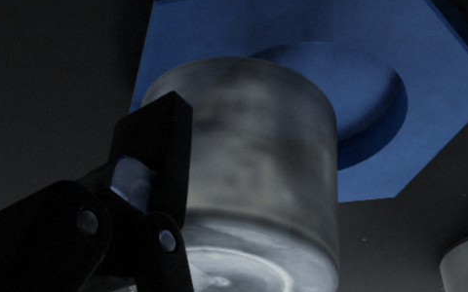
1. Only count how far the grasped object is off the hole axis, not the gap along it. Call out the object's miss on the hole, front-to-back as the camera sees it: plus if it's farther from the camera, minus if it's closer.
-2.5 mm
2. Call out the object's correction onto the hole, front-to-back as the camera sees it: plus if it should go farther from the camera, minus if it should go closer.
+2.5 mm
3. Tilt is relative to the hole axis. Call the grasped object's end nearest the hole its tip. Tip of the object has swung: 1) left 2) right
2
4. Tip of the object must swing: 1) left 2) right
1
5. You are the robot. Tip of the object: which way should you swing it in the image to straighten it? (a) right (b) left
b
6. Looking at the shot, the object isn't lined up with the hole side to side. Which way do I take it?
Right
